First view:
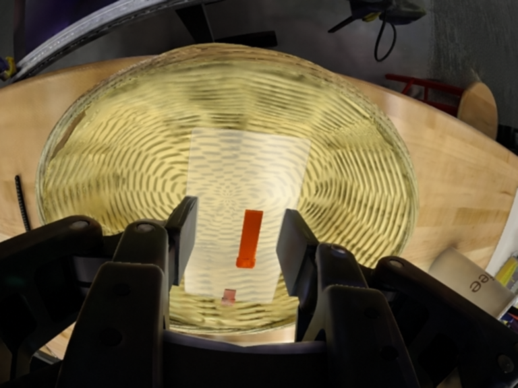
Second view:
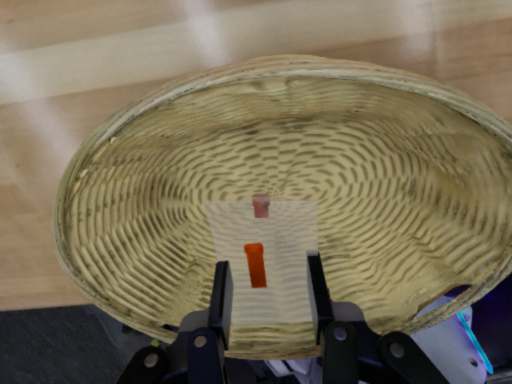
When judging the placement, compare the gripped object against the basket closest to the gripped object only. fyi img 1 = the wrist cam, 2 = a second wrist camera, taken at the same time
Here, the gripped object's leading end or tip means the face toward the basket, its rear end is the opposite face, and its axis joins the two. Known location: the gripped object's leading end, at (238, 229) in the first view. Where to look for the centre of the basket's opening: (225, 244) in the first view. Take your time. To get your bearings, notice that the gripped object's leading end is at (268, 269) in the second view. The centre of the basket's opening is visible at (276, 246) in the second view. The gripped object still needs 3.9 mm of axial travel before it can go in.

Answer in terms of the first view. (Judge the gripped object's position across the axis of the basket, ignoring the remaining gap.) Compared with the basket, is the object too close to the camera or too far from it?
Too close
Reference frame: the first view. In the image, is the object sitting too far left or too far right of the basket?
Right
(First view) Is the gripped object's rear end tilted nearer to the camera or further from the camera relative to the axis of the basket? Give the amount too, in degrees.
5° nearer
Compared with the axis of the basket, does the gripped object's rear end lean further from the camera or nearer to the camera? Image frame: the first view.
Nearer
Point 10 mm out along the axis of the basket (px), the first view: (224, 256)
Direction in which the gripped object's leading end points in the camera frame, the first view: [-0.11, -0.31, 0.94]
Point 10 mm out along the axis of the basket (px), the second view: (276, 259)
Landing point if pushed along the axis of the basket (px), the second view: (268, 264)
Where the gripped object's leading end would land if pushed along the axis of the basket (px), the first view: (237, 225)
